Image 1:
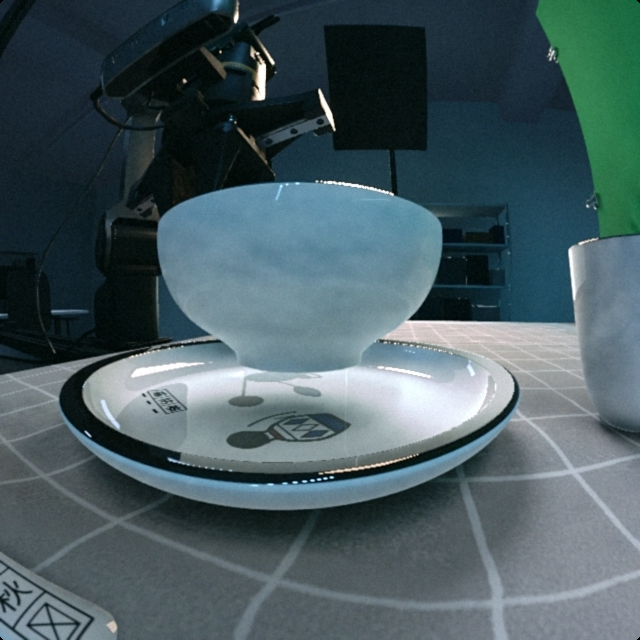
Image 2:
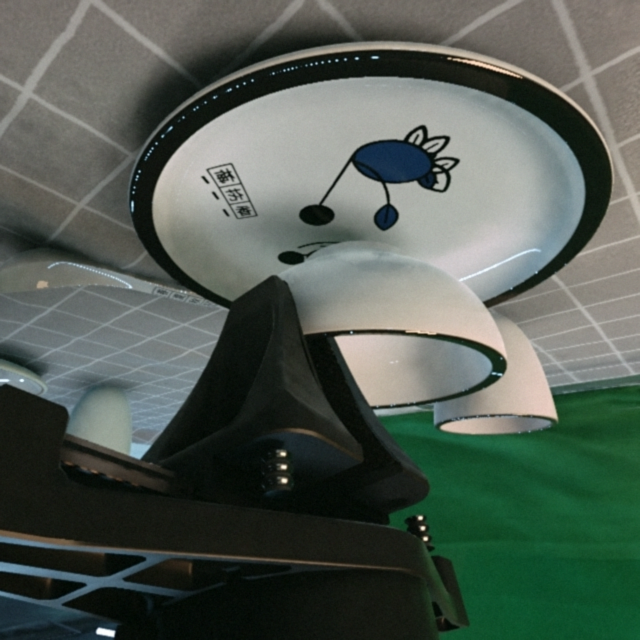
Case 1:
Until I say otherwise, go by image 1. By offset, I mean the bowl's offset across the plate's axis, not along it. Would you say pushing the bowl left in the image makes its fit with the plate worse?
No

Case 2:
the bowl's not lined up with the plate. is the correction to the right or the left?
to the left

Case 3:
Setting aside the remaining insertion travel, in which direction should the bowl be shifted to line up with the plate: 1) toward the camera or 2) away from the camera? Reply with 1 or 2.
2
